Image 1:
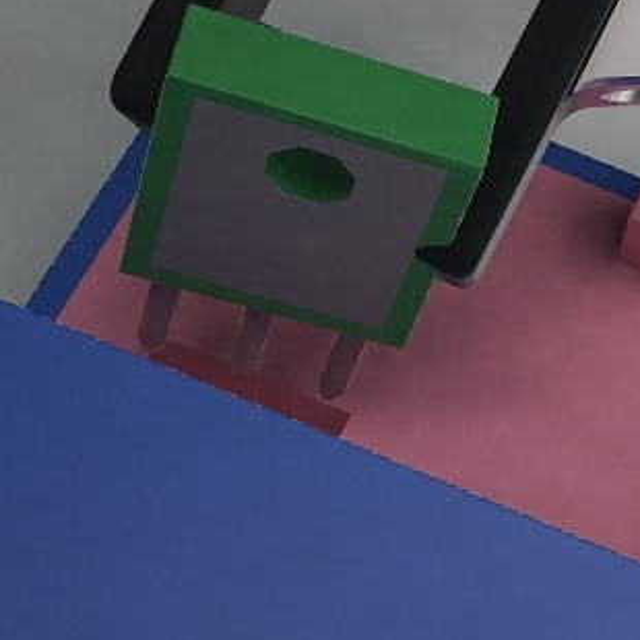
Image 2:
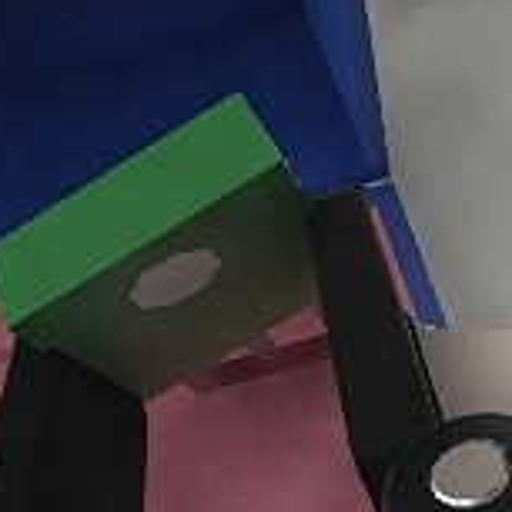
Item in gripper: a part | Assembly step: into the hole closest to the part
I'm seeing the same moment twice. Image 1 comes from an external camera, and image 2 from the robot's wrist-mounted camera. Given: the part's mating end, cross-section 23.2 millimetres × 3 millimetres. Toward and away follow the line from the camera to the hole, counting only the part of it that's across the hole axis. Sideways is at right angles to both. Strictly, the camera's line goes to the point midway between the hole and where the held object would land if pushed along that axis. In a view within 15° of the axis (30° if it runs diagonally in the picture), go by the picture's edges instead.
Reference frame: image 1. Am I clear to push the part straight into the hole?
No. Tilt the part's top 9° left, pivoting on its leading end. Twist it 13° clockwise, as seen from its top. Then push it straight in.
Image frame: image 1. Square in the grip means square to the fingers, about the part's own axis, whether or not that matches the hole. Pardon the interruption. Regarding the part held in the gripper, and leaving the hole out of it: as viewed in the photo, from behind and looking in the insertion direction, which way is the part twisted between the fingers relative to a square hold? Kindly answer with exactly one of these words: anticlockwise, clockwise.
anticlockwise
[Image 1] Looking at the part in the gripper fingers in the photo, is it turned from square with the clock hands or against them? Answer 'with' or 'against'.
against
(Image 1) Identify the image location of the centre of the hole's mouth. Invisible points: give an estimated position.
[241, 386]
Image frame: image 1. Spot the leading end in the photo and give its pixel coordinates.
[239, 372]
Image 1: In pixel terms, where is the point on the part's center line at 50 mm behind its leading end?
[329, 110]
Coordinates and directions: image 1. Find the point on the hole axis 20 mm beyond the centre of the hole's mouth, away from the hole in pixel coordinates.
[243, 293]
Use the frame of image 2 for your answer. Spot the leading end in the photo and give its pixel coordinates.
[273, 353]
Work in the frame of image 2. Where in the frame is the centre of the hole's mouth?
[274, 360]
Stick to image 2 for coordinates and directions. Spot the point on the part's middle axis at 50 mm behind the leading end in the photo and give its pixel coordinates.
[137, 225]
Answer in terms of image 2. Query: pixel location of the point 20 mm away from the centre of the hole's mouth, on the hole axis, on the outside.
[251, 306]
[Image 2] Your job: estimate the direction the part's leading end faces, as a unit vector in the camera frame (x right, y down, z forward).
[0.28, 0.45, 0.85]
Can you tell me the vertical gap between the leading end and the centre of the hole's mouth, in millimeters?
3 mm
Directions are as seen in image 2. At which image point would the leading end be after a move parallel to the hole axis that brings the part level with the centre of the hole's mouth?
[276, 360]
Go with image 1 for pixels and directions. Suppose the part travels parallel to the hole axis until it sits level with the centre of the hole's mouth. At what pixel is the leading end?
[238, 385]
